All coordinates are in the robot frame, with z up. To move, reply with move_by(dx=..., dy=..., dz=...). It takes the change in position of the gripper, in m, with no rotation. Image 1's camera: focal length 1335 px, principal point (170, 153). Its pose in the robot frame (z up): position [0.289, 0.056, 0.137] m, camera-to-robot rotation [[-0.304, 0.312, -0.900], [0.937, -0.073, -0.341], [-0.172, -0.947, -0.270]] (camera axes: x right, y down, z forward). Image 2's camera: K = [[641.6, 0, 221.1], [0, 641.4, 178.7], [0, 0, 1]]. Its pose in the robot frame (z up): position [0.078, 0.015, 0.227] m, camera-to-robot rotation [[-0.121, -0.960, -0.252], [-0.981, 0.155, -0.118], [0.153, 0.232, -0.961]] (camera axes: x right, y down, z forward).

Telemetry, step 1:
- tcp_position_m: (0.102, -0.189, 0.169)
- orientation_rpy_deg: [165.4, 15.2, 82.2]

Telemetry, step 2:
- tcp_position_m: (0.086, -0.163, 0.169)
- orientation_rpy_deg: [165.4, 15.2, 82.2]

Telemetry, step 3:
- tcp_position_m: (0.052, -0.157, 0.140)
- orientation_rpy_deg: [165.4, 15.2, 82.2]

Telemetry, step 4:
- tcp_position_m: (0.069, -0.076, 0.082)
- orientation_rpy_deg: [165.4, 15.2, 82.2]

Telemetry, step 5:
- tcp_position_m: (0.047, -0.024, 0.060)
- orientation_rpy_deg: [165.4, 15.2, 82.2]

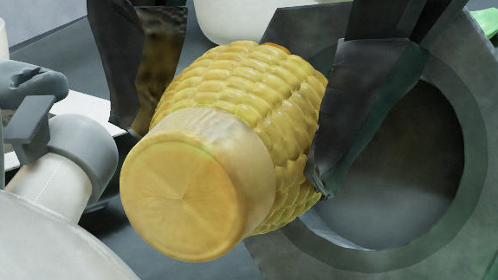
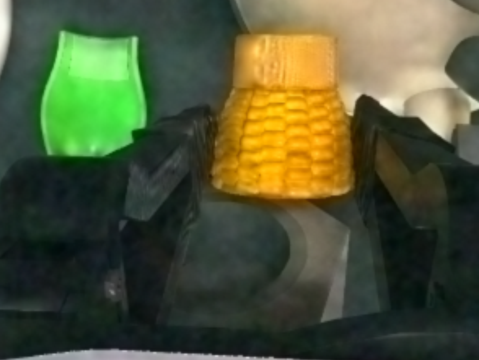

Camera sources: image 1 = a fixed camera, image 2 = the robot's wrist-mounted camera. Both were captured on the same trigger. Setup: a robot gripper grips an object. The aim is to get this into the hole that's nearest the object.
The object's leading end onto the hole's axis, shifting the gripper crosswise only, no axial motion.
move_by(dx=0.002, dy=0.018, dz=-0.005)
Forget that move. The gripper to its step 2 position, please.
move_by(dx=0.039, dy=-0.139, dz=0.109)
